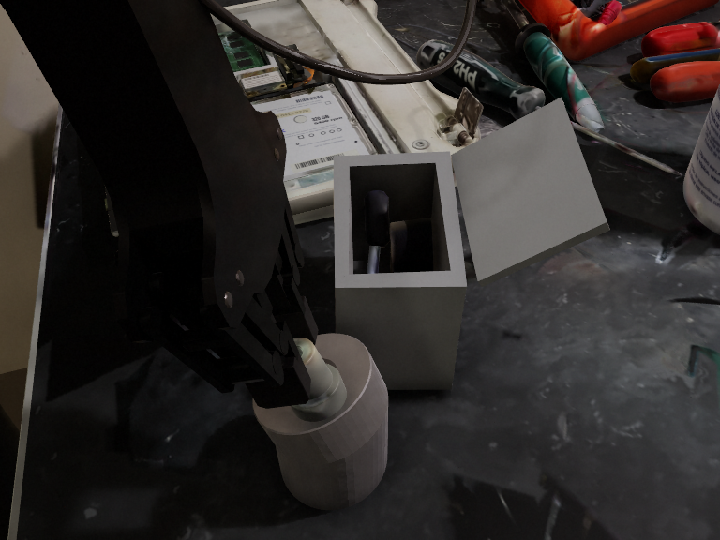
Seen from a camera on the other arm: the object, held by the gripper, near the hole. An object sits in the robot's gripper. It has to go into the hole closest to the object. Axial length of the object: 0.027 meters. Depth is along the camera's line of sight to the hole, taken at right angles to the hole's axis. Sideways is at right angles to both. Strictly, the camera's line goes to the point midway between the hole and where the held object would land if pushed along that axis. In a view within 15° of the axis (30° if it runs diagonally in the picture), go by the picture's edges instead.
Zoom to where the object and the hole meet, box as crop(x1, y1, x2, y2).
crop(210, 290, 400, 480)
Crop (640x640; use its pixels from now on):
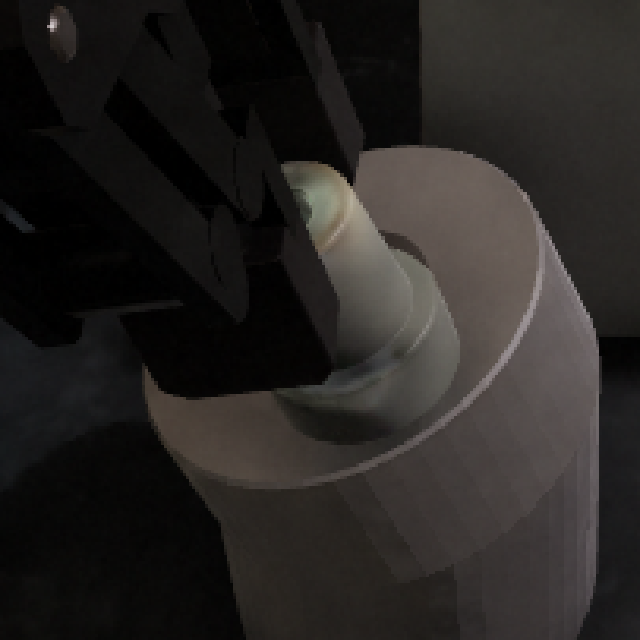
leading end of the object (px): (368, 370)
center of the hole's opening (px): (338, 303)
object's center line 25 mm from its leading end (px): (299, 207)
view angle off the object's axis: 44 degrees
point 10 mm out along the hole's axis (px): (303, 244)
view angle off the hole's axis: 49 degrees
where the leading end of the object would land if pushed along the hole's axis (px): (379, 387)
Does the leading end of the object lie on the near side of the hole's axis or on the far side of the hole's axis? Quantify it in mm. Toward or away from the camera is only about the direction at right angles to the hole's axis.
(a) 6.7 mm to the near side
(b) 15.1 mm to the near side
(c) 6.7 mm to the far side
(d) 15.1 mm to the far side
b
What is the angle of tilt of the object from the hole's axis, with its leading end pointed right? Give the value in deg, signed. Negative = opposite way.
-6
